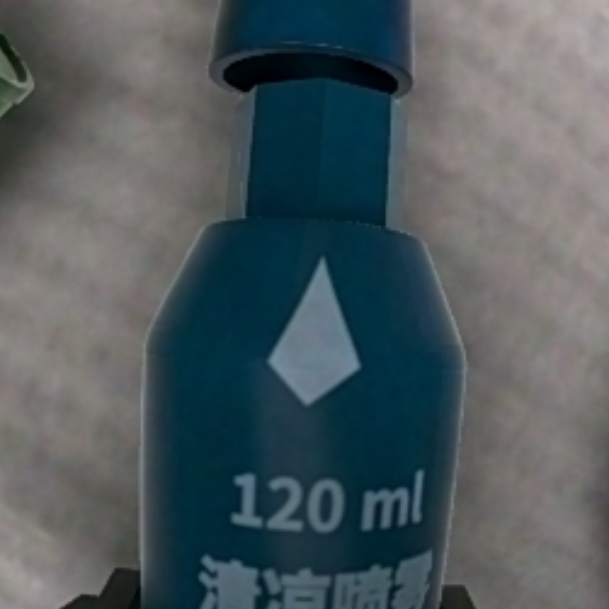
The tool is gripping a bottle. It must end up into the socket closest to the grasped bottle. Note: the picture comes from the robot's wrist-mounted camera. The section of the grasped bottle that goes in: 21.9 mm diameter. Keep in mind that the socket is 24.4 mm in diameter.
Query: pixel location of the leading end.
(321, 111)
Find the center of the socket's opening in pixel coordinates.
(310, 81)
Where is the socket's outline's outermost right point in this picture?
(397, 89)
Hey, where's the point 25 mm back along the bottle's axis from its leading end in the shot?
(309, 291)
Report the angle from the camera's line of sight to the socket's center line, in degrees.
72.6
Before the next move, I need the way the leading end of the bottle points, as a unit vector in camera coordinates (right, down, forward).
[0.07, -0.99, -0.08]
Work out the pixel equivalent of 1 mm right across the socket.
7.1
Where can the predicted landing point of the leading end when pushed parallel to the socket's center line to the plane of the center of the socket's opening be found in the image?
(324, 77)
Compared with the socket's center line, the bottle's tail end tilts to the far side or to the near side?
near side
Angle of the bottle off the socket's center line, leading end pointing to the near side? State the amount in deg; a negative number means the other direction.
-5.8
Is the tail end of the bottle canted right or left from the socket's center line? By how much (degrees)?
0.0 deg
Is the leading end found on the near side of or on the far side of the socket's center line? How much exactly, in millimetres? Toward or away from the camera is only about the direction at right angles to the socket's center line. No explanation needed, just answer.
3 mm to the near side
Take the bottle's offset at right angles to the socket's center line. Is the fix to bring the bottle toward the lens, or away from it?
Away from the lens, 3 mm.
